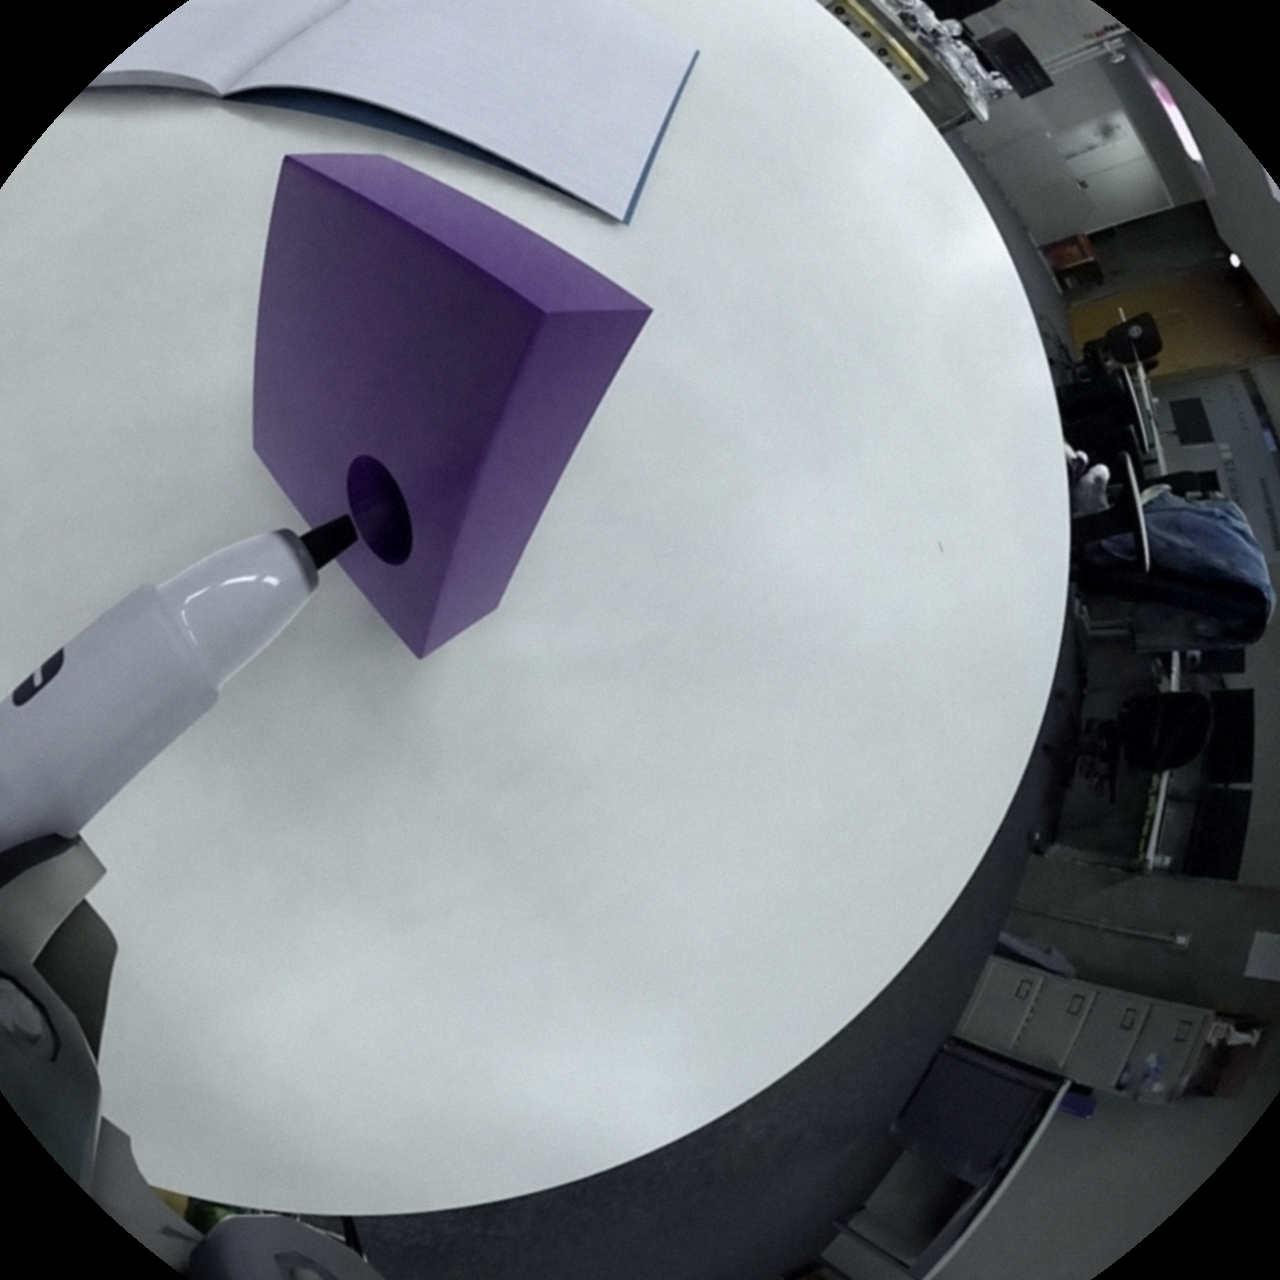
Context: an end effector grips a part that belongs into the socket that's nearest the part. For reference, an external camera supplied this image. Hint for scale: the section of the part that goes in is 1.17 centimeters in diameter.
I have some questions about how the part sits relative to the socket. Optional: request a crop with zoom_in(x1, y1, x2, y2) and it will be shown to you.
zoom_in(60, 320, 550, 810)
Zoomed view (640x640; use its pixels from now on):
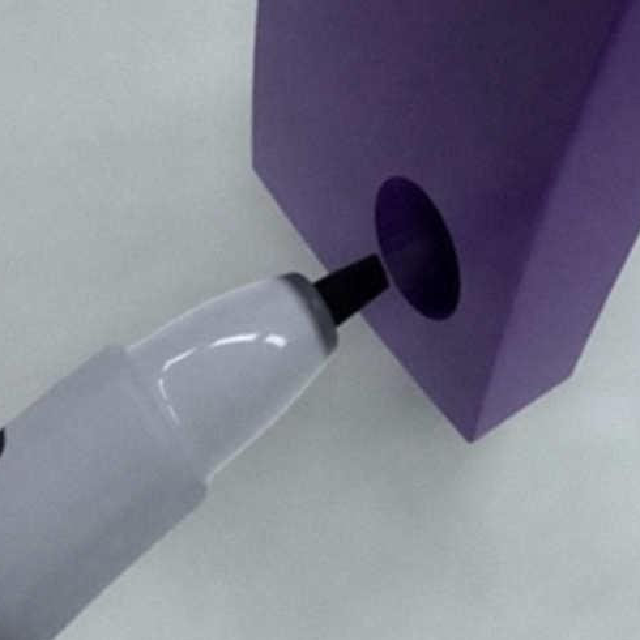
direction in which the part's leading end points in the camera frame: [0.55, -0.56, 0.62]

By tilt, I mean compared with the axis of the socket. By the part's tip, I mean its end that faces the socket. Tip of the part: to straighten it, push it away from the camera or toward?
Away
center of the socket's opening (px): [414, 250]
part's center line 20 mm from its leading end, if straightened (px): [210, 359]
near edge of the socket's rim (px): [450, 234]
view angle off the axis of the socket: 62.6°

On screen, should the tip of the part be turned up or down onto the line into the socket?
down
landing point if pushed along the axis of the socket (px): [425, 248]
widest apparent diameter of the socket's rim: 152 px
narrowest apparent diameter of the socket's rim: 71 px
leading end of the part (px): [386, 266]

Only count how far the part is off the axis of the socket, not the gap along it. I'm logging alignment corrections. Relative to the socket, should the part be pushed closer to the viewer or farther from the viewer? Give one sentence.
It should be pushed farther from the viewer.

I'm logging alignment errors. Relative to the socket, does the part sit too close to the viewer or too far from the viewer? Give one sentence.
It sits too close to the viewer.
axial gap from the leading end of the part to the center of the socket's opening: 4.9 mm
